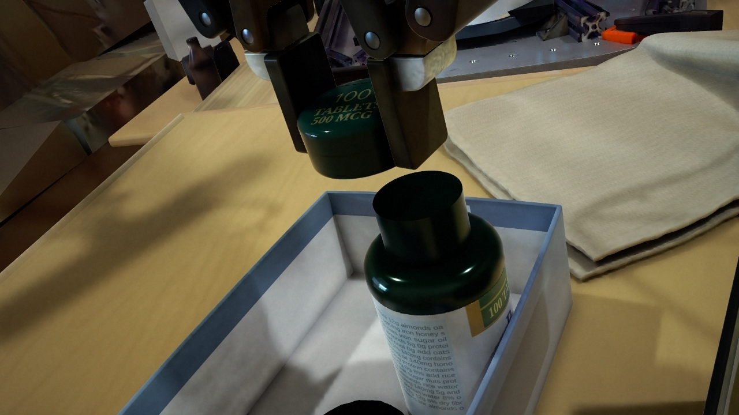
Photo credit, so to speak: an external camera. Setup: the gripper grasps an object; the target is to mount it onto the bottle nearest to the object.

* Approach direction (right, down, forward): [0.24, 0.82, 0.51]
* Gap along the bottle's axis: 16.4 mm
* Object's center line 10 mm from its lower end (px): (360, 122)
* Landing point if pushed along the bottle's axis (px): (379, 189)
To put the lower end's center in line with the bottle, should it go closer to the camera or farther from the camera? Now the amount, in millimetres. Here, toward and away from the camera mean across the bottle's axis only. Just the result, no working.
10.2 mm closer
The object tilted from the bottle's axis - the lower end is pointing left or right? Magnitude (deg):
1 degree right
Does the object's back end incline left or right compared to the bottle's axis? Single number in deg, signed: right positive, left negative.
-1
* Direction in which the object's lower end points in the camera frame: [0.27, 0.81, 0.52]
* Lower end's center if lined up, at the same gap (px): (406, 152)
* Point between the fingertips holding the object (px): (370, 148)
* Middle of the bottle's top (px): (416, 194)
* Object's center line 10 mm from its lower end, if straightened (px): (361, 122)
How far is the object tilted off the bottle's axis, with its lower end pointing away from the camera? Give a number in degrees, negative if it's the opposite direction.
1
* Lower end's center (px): (368, 148)
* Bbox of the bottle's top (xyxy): [372, 170, 462, 221]
